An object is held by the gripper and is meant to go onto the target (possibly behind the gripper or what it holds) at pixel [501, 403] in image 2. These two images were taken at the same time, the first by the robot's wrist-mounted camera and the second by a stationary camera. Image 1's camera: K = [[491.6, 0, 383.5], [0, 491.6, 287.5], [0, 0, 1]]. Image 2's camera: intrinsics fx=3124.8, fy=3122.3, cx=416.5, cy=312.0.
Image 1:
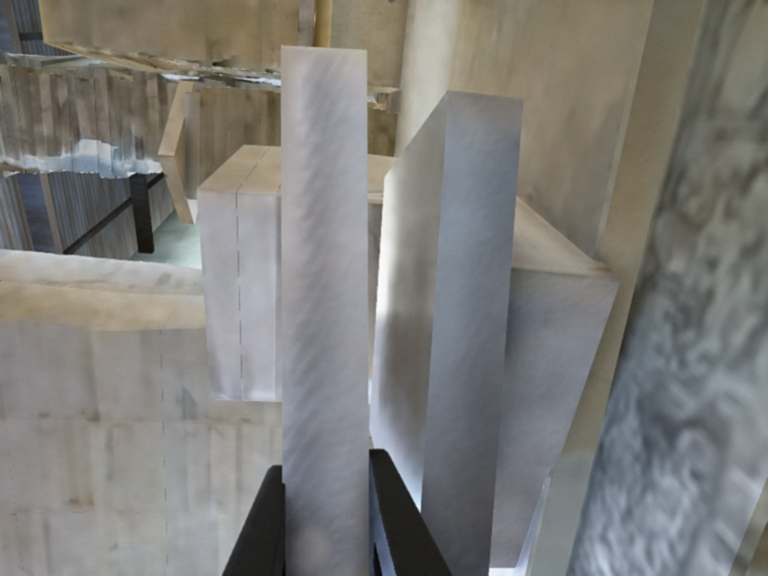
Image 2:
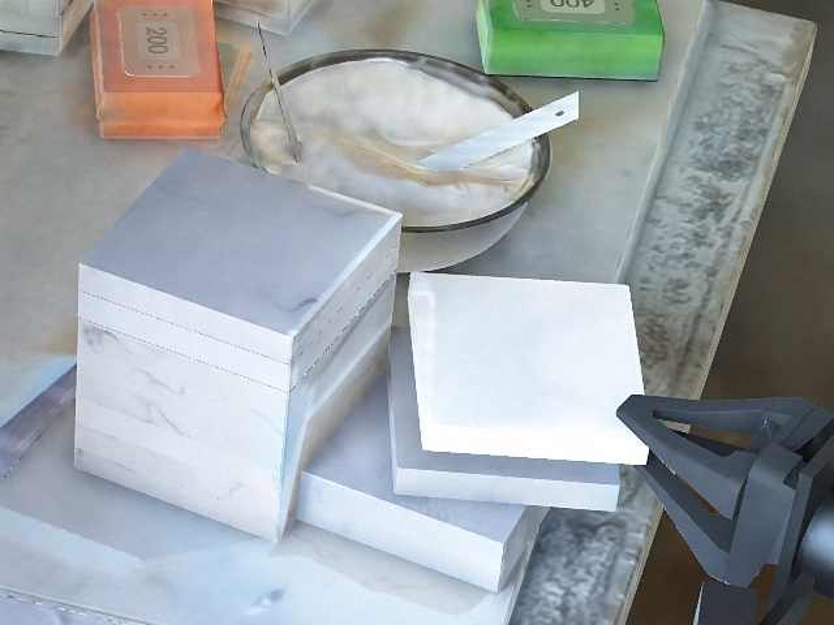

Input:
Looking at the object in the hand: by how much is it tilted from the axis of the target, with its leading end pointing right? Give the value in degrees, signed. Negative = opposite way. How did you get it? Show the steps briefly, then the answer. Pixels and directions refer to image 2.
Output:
Leading end at (524, 378)
10 mm back along its center line: (526, 362)
If it were straight, that would be at (526, 361)
The difference has a component of 0.5 px right
At about 2.29 px/mm, that's 0.5 / 2.29 = 0.2 mm
Its back end leans asin(0.2 / 10) = 1° that way, so its leading end points left
Answer: -1
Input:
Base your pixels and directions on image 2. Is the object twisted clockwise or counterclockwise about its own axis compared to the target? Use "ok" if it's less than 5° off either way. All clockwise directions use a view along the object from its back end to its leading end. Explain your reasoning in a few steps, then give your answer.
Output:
Across its leading end, its midline runs from (412, 373) to (635, 384)
Matched to the target, that would run from (411, 371) to (635, 386)
So it's rolled about 2° counterclockwise
Answer: ok
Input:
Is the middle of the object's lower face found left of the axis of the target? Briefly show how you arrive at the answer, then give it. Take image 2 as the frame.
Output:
Leading end at (524, 378), target at (501, 403)
Gap along the axis ≈ 13.5 mm
Pushed straight on, it lands at (520, 402)
Its miss has a component of 19.1 px right
Scale that way ≈ 2.27 px/mm
Offset = 19.1 / 2.27 = 8.4 mm
Answer: No
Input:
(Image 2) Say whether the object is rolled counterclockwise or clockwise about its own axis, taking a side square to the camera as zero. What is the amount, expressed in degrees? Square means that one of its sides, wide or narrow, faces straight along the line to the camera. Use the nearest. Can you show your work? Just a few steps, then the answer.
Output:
Across its leading end, its midline runs from (412, 373) to (635, 384)
Square to the camera, that would run from (413, 360) to (635, 397)
So it's rolled about 10° counterclockwise
Answer: Counterclockwise, 10°
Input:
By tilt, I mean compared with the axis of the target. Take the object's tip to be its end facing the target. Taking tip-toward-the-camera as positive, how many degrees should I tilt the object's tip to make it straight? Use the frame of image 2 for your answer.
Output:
4 degrees
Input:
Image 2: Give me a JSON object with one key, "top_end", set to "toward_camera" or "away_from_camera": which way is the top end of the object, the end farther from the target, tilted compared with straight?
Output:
{"top_end": "toward_camera"}
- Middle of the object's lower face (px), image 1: (350, 313)
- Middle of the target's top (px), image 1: (394, 317)
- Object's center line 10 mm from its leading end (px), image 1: (313, 313)
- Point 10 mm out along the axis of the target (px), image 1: (360, 315)
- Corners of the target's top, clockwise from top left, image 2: (387, 325), (605, 338), (621, 484), (390, 472)
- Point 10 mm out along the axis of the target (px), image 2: (503, 385)
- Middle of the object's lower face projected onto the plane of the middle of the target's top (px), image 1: (398, 316)
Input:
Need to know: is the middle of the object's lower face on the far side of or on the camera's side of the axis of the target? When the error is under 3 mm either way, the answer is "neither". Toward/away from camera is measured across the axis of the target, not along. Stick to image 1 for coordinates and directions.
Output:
Camera's side
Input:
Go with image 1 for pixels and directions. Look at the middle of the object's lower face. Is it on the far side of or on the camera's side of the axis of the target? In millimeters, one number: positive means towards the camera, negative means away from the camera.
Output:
+8.7
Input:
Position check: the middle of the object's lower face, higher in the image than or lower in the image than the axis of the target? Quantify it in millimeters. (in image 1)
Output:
Higher, 0.4 mm
